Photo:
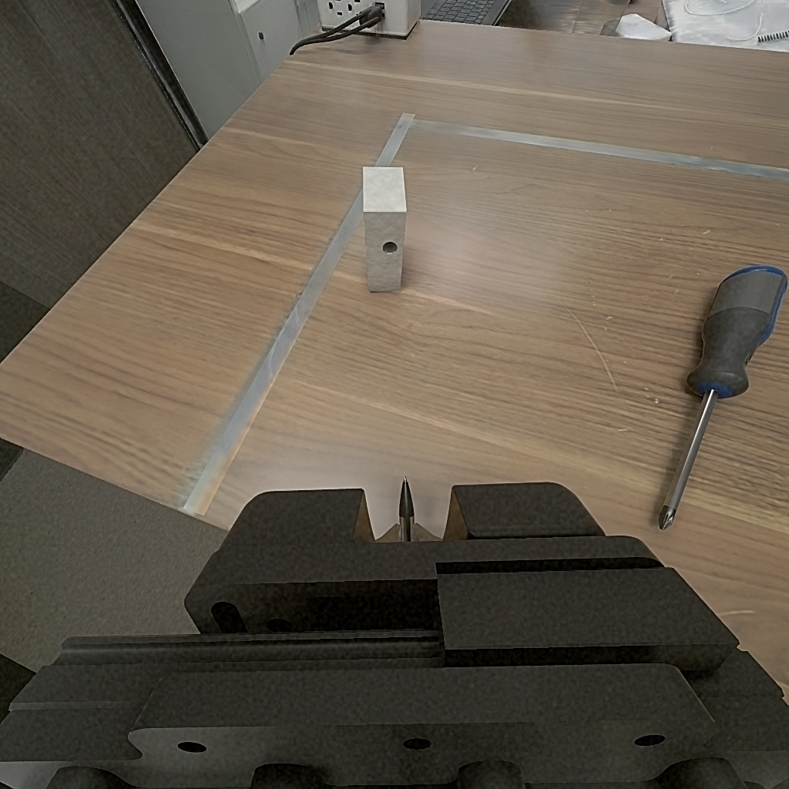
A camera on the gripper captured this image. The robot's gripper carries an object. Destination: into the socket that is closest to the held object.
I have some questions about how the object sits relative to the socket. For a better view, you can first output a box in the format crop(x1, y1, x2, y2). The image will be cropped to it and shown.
crop(80, 150, 570, 640)
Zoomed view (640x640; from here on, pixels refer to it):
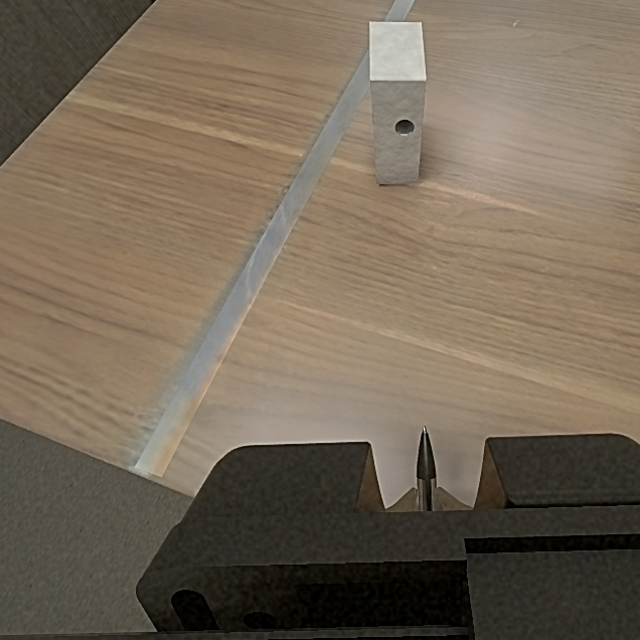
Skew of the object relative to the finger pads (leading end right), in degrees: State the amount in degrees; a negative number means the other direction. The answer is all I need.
0
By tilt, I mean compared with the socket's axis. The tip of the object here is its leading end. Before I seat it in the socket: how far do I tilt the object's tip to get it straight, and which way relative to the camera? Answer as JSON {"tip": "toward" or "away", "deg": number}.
{"tip": "away", "deg": 16}
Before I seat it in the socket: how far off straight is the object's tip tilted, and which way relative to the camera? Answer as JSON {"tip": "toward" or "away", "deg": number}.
{"tip": "toward", "deg": 16}
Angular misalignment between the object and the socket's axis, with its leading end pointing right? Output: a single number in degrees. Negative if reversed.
+1
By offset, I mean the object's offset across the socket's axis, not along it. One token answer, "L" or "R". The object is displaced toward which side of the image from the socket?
R
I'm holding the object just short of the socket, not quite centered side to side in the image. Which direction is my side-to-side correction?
Leftward.
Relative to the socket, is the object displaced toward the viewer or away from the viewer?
Away from the viewer
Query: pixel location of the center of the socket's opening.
(404, 127)
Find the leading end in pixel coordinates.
(424, 425)
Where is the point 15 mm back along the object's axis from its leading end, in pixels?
(425, 463)
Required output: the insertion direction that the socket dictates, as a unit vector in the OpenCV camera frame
[-0.04, -0.93, 0.37]
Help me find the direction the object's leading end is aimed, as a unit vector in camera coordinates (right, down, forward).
[-0.04, -0.99, 0.10]
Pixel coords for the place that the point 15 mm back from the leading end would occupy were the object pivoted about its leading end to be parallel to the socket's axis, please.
(426, 465)
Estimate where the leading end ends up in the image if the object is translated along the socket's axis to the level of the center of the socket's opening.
(408, 131)
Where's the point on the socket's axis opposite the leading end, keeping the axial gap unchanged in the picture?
(419, 425)
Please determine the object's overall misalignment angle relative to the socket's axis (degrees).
16
